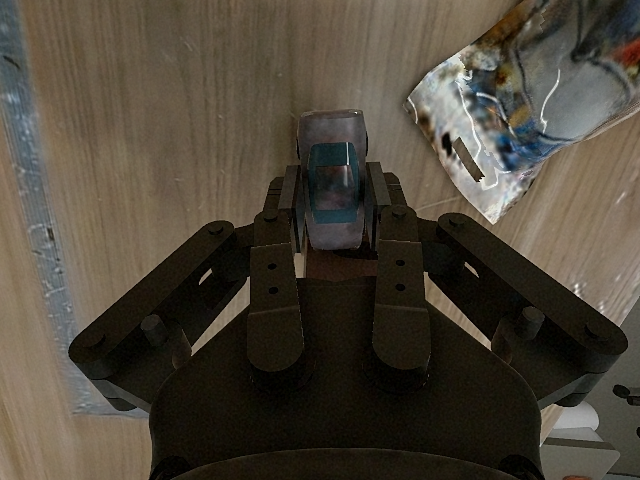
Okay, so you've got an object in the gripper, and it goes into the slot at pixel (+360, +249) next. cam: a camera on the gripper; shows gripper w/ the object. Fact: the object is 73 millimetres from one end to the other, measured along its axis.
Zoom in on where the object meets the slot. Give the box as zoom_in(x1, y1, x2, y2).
zoom_in(220, 70, 450, 300)
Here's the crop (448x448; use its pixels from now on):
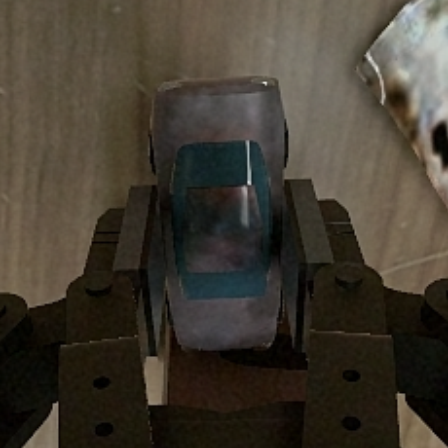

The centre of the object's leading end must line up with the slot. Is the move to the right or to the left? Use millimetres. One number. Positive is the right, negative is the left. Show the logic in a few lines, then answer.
Leading end at (226,347), slot at (273,350)
Gap along the axis ≈ 1.7 mm
Pushed straight in, it lands at (225,352)
Its miss has a component of 46.8 px to the left
Scale that way ≈ 3.69 px/mm
Offset = 46.8 / 3.69 = 12.7 mm
=> +12.7

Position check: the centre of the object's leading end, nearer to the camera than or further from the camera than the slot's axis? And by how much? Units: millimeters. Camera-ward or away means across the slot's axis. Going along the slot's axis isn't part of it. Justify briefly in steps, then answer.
Leading end at (226,347), slot at (273,350)
Gap along the axis ≈ 1.7 mm
Pushed straight in, it lands at (225,352)
Its miss has a component of 11.8 px nearer to the camera
Scale that way ≈ 2.48 px/mm
Offset = 11.8 / 2.48 = 4.8 mm
=> 4.8 mm nearer

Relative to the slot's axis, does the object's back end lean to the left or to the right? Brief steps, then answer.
Leading end at (226,347)
50 mm back along its center line: (220,178)
If it were straight, that would be at (255,182)
The difference has a component of 35.9 px to the left
At about 4.51 px/mm, that's 35.9 / 4.51 = 8.0 mm
Its back end leans asin(8.0 / 50) = 9° that way, so its leading end points to the right
=> Left

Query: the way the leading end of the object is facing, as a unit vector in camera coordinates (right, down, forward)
[0.06, 0.76, 0.64]

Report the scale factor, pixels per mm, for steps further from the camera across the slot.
2.4

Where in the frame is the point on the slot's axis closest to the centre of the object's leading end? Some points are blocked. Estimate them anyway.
(274,345)
